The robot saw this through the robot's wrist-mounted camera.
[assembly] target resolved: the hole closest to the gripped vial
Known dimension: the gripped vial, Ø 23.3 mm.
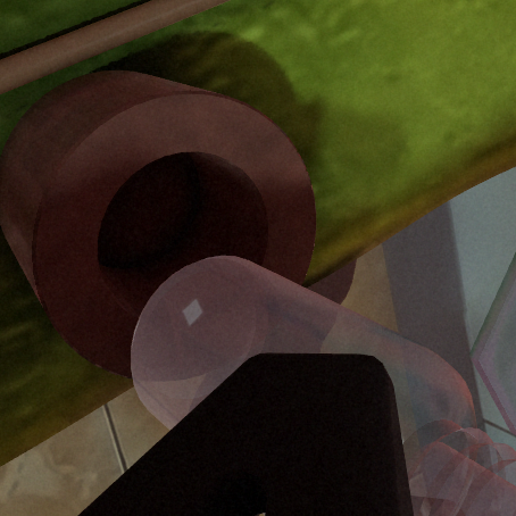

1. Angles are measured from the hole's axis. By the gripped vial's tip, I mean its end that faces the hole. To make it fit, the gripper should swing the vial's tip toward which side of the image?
Right
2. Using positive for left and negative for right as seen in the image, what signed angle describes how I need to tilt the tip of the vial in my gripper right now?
-11°
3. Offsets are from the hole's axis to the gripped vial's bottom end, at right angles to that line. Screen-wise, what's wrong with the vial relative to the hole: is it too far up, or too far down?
It's too far down on the screen.
